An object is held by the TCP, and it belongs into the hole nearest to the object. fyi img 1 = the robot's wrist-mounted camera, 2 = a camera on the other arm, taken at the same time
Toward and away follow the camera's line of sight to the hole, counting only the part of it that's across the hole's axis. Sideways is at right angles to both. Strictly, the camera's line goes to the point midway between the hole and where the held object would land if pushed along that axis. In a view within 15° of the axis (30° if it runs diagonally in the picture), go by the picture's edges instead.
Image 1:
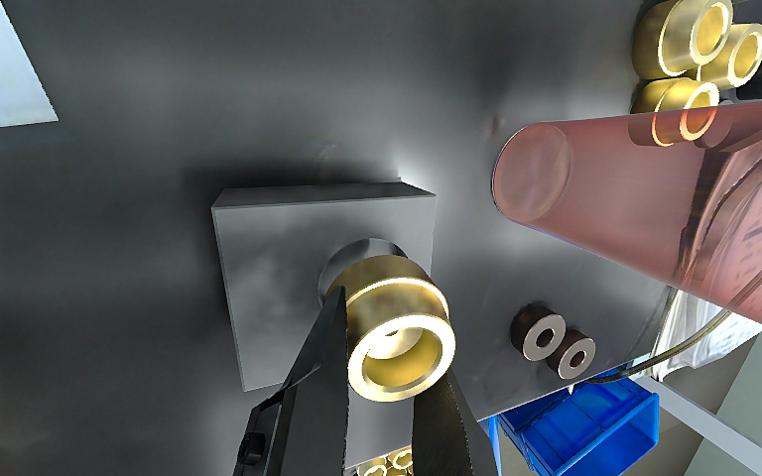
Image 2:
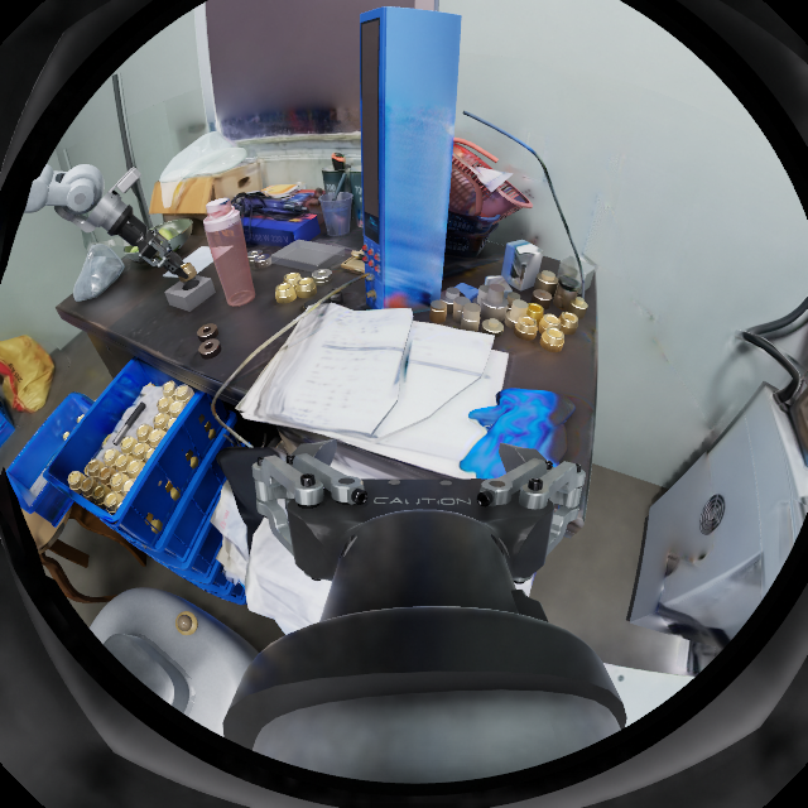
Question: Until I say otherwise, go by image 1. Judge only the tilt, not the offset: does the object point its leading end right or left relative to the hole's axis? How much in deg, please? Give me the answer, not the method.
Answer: Right, 6°
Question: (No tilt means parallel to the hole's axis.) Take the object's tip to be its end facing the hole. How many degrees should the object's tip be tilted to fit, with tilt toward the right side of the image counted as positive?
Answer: -6°
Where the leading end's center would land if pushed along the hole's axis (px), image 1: (363, 280)
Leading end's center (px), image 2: (188, 276)
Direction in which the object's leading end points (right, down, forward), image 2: [0.10, 0.63, 0.77]
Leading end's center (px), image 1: (379, 303)
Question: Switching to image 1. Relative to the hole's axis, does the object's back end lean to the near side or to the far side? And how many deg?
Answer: Far side, 2°
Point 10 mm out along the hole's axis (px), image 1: (375, 296)
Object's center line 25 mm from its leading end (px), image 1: (401, 355)
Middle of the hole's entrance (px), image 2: (190, 285)
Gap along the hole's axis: 19.2 mm
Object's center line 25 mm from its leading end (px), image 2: (184, 267)
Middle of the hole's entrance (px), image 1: (367, 285)
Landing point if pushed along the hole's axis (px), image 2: (191, 284)
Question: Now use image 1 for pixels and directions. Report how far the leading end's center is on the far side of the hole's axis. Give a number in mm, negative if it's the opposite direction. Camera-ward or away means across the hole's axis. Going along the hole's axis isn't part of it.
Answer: -3.0
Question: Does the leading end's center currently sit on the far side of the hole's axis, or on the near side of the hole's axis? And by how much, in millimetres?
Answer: Near side, 3.0 mm
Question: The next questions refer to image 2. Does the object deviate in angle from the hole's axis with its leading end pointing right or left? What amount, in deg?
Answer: Right, 7°
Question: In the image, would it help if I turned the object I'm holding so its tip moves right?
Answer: No
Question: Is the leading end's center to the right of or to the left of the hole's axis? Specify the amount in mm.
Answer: Right, 1.4 mm
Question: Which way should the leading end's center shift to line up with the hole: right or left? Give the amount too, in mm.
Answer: Left, 1.4 mm
